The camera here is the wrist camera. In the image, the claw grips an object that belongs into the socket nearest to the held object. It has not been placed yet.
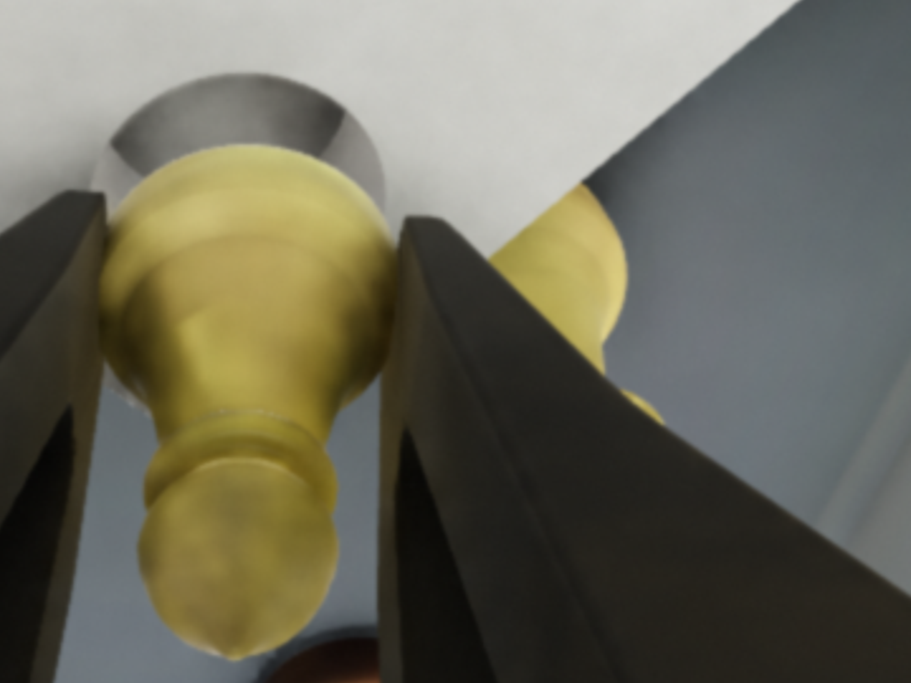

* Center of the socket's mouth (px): [240, 206]
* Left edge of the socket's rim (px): [90, 227]
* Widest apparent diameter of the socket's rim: 297 px
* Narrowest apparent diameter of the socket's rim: 253 px
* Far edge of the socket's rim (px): [256, 326]
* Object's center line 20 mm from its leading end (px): [242, 460]
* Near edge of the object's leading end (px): [230, 140]
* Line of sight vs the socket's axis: 31°
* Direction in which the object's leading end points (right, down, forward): [-0.06, -0.49, 0.87]
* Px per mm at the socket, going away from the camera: 11.1
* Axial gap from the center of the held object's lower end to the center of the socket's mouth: 10.0 mm
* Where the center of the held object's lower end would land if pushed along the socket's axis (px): [239, 201]
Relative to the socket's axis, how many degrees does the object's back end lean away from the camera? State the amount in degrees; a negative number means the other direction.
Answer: -1
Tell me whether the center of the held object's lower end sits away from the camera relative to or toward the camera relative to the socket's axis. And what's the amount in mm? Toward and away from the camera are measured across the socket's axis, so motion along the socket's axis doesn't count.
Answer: 0.5 mm toward
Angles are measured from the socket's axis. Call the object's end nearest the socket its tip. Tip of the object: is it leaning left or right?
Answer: Right.
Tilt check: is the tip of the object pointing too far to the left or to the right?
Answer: right
